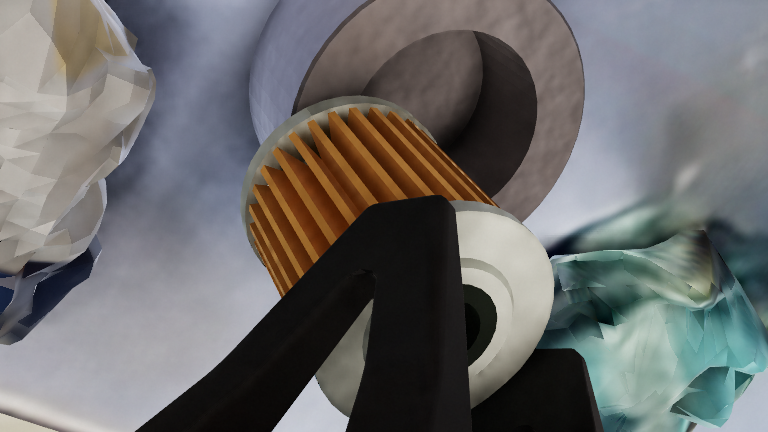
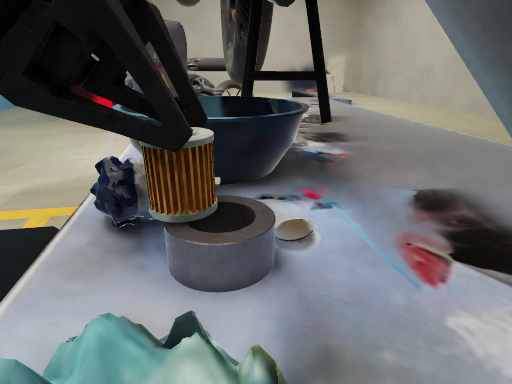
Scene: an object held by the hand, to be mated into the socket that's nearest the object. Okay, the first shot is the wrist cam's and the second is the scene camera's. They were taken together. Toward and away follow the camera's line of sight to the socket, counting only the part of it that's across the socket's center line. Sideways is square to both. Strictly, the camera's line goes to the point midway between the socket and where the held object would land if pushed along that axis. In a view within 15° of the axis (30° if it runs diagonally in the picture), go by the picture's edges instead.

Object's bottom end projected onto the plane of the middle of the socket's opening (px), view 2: (184, 210)
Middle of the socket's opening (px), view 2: (220, 215)
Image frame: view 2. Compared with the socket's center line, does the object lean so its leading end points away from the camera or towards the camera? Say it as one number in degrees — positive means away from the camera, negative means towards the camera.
0
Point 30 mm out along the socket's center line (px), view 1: (514, 195)
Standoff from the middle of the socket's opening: 2.1 mm
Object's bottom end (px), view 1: (342, 193)
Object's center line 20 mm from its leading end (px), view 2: (181, 177)
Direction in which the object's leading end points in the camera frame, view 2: [0.00, 0.93, 0.38]
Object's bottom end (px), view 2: (184, 207)
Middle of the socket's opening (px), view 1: (445, 132)
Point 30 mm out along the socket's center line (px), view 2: (218, 170)
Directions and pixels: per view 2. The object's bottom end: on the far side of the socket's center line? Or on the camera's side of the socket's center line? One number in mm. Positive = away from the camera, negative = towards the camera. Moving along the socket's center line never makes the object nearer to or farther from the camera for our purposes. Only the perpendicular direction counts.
12.2
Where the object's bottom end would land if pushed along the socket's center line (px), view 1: (339, 188)
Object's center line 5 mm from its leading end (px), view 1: (351, 204)
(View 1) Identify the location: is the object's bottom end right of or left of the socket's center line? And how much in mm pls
24.4 mm left
